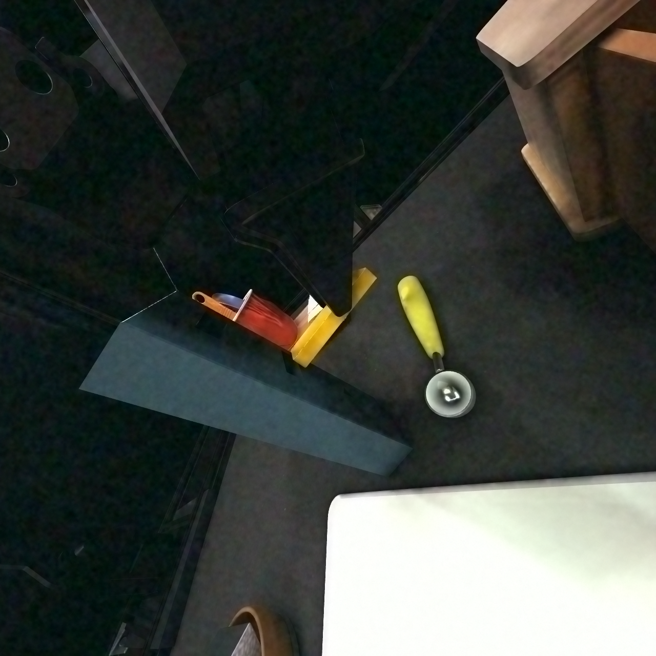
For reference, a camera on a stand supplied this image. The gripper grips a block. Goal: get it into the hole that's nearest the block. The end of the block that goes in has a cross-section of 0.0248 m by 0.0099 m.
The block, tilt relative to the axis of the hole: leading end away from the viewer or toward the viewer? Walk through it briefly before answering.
If it were straight, the block would be seen about 72° from end-on
It's seen about 78° from end-on
Its back end leans 78 - 72 = 6° away from the viewer, so its leading end points toward the viewer
So: toward

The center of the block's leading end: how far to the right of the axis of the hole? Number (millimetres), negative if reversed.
0.6

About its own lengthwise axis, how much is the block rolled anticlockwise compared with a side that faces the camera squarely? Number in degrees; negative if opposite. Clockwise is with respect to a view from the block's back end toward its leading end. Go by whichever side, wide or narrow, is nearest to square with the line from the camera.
15

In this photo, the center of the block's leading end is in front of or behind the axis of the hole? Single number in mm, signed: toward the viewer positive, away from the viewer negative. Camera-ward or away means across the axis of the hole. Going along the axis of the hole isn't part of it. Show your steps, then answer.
Leading end at [297, 358], hole at [292, 364]
Gap along the axis ≈ 1.5 mm
Pushed straight in, it lands at [296, 360]
Its miss has a component of 5.6 px away from the viewer
Scale that way ≈ 0.5 px/mm
Offset = 5.6 / 0.5 = 11.2 mm
So: -11.2

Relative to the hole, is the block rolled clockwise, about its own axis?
yes

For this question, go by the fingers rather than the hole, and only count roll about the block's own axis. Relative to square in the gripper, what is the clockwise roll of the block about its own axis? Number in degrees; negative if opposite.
9

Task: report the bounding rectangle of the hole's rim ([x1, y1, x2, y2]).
[281, 350, 304, 380]

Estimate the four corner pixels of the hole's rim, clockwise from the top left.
[281, 350], [296, 358], [304, 380], [286, 372]

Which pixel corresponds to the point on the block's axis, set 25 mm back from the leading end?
[319, 330]

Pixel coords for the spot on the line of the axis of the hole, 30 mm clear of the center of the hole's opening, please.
[319, 327]

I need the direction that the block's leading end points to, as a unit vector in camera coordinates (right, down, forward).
[-0.62, 0.79, 0.01]

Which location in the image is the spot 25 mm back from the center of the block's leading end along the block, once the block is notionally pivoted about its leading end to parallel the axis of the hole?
[318, 330]
